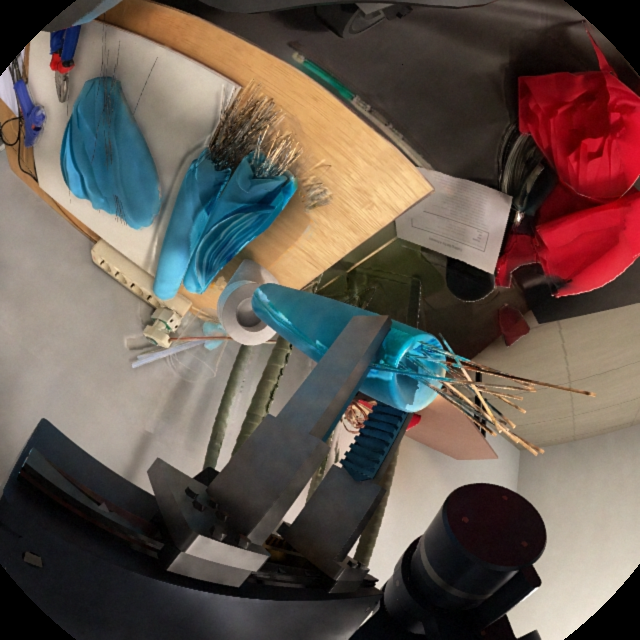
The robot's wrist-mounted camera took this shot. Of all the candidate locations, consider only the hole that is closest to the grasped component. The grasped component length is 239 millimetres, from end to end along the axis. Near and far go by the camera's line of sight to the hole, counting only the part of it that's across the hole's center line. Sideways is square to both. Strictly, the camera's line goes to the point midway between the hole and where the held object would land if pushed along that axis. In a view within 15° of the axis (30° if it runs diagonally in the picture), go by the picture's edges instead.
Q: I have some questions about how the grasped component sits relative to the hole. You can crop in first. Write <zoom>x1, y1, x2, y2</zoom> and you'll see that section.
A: <zoom>200, 210, 340, 350</zoom>
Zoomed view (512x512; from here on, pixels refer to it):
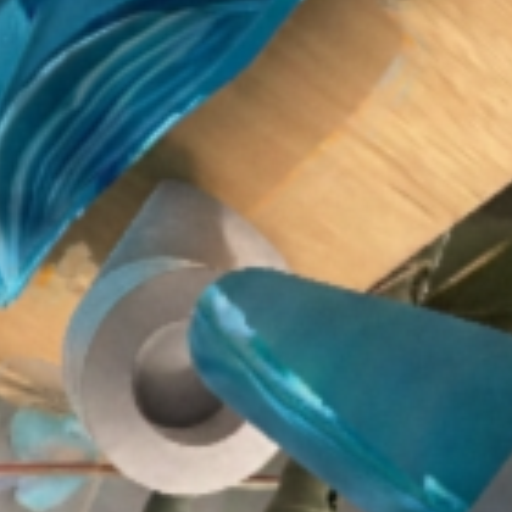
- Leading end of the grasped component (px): (257, 339)
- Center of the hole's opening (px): (196, 383)
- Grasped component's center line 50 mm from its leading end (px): (330, 376)
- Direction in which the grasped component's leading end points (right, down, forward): [-0.46, -0.21, 0.86]

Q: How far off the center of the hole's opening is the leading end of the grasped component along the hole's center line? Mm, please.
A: Can't tell exactly from this far: roughly 28 to 60 mm. A closer look would settle it.
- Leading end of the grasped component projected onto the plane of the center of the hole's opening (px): (200, 313)
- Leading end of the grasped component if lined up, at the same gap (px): (252, 422)

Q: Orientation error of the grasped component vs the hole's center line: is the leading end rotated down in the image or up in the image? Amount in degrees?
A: Up, 1°

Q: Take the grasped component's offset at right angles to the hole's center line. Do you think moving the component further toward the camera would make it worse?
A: Yes
